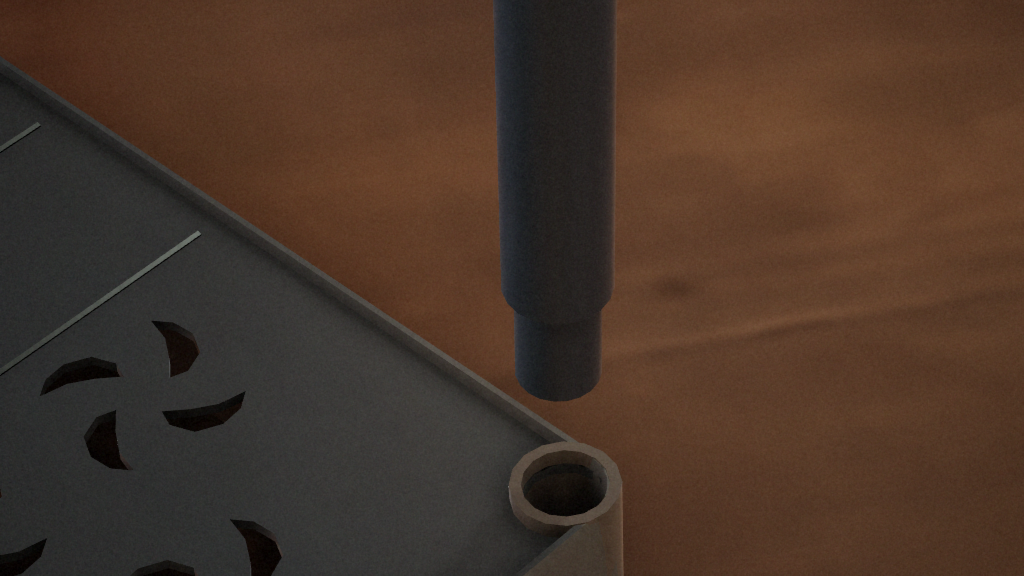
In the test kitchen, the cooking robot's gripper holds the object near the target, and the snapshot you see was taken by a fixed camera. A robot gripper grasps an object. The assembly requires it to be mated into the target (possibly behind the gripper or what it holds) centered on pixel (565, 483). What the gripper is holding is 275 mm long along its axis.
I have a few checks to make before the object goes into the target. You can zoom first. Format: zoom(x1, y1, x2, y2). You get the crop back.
zoom(270, 26, 820, 576)
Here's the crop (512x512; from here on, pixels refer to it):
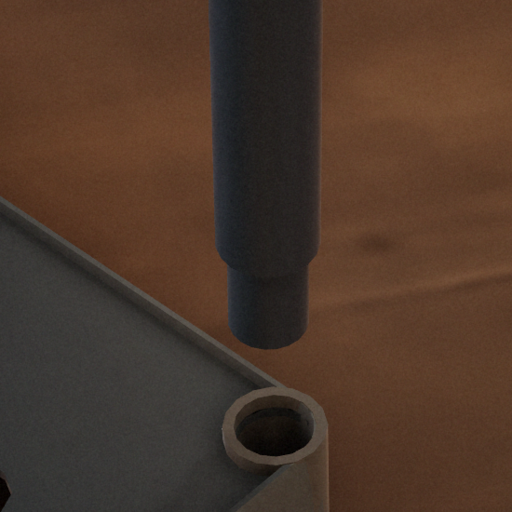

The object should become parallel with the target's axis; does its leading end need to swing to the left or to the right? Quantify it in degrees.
1° right

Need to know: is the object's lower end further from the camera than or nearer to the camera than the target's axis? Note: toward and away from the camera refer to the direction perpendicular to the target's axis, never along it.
further

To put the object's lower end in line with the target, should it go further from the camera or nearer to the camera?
nearer

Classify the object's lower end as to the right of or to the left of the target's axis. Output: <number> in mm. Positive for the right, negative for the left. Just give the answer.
-0.5

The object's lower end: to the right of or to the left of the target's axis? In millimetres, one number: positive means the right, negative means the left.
-0.5

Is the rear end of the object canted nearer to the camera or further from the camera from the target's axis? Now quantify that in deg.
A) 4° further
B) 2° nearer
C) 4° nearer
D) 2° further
B

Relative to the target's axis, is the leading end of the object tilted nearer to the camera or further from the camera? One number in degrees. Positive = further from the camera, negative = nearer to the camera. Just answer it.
2

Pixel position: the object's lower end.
(268, 319)

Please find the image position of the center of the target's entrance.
(275, 425)

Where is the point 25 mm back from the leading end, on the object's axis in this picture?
(267, 206)

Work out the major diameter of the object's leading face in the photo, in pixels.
81

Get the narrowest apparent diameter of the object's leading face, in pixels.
60

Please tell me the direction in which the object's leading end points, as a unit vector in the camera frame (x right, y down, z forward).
[0.02, 0.69, 0.73]

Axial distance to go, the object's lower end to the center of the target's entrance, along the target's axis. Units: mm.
20.2 mm

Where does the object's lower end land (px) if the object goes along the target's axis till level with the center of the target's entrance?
(271, 407)

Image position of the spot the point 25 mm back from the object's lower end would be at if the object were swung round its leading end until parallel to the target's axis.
(264, 202)

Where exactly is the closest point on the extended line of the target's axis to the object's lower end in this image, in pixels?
(272, 337)
